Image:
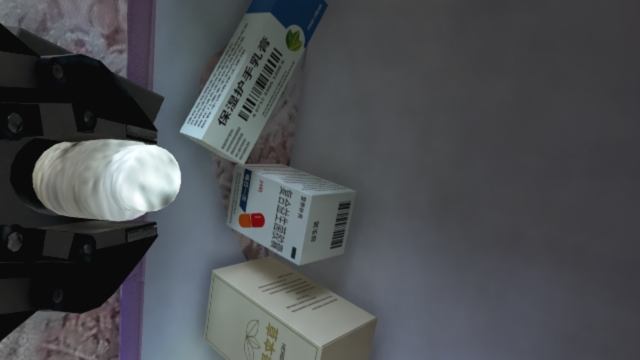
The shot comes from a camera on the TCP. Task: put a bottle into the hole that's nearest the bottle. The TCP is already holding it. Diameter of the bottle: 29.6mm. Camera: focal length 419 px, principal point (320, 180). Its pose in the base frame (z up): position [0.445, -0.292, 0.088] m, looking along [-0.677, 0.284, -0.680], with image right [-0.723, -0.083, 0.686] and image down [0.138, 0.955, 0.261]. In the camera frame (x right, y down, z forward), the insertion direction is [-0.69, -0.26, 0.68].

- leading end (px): (71, 178)
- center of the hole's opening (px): (63, 174)
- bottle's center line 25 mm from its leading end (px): (105, 178)
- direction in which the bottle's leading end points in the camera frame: [-0.82, 0.00, 0.57]
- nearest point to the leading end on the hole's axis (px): (67, 177)
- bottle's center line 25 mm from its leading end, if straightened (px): (91, 196)
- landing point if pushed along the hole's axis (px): (68, 175)
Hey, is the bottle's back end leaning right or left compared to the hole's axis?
right
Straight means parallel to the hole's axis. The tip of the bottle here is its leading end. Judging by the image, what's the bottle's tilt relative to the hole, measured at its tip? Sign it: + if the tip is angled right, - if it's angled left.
-14°
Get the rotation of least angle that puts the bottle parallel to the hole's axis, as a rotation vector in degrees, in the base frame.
[-13, 12, 0]
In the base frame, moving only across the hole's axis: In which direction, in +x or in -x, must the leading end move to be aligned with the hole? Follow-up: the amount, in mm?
1 mm +x
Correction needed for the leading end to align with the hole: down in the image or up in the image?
up
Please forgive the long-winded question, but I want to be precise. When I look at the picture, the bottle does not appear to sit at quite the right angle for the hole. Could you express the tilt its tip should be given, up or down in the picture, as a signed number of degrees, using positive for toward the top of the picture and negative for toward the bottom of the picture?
+12°
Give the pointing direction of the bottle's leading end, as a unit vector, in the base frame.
[0.21, 0.23, -0.95]
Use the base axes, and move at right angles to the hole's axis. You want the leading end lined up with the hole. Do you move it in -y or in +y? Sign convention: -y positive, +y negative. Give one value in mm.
1
